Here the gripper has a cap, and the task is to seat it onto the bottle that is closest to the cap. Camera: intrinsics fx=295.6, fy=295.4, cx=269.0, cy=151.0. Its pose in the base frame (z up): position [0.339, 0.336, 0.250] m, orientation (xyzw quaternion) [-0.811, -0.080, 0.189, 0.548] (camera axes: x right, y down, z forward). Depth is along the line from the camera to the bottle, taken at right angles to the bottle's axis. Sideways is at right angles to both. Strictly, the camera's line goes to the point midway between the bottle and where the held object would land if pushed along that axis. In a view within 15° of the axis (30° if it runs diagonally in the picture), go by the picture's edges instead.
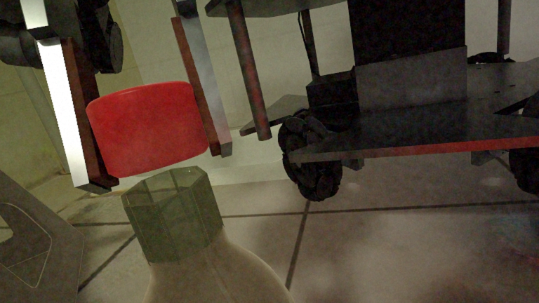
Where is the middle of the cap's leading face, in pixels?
(163, 163)
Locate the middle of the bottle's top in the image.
(164, 184)
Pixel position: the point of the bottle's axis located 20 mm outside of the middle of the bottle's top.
(139, 120)
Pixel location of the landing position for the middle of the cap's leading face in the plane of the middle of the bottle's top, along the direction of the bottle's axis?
(168, 175)
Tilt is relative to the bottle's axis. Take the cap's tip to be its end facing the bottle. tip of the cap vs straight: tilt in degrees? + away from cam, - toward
-11°
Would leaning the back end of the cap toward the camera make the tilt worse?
No
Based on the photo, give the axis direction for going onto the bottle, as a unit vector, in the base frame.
[0.00, 0.00, -1.00]
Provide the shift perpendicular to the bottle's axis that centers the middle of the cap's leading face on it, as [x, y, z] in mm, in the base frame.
[3.7, -6.5, 0.0]
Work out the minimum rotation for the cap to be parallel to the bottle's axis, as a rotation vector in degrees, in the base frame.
[10, 7, 0]
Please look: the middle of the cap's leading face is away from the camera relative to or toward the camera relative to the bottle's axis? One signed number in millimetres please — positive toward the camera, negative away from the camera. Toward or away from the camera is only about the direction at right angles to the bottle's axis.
-7.1
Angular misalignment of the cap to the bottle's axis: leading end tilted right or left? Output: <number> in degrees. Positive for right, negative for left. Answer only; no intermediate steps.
-2
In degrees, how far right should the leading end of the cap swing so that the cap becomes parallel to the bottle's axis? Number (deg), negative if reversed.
2
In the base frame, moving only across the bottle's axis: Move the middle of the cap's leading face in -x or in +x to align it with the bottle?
+x
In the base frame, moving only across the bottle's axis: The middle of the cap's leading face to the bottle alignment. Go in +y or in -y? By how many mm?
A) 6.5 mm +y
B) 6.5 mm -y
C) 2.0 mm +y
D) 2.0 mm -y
B
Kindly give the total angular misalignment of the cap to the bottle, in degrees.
12
